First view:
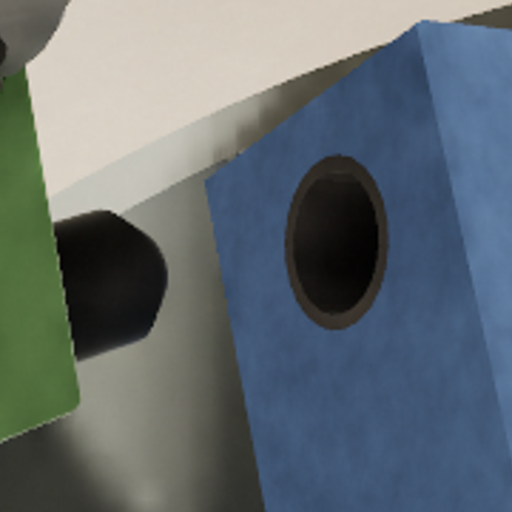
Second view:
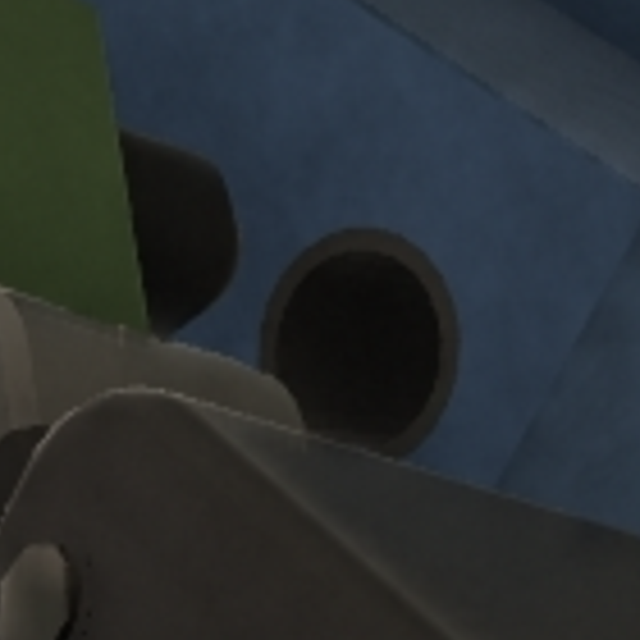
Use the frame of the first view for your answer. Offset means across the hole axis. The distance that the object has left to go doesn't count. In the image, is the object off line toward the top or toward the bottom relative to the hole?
Toward the bottom
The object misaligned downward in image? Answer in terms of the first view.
Yes
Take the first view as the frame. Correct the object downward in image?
No
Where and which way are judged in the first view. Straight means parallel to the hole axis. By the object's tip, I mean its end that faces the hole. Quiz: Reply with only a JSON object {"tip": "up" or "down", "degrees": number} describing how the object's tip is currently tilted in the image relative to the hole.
{"tip": "up", "degrees": 16}
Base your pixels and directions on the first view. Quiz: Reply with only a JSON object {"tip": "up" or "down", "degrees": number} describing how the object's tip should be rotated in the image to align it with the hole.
{"tip": "down", "degrees": 16}
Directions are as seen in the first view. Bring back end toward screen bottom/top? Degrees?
Toward screen top, 16°
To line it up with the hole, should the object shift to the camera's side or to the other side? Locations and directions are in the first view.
the camera's side
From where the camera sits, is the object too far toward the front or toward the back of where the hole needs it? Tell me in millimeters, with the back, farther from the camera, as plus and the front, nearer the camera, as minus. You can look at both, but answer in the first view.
+3.4 mm
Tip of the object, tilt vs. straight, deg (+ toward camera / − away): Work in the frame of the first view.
-5°
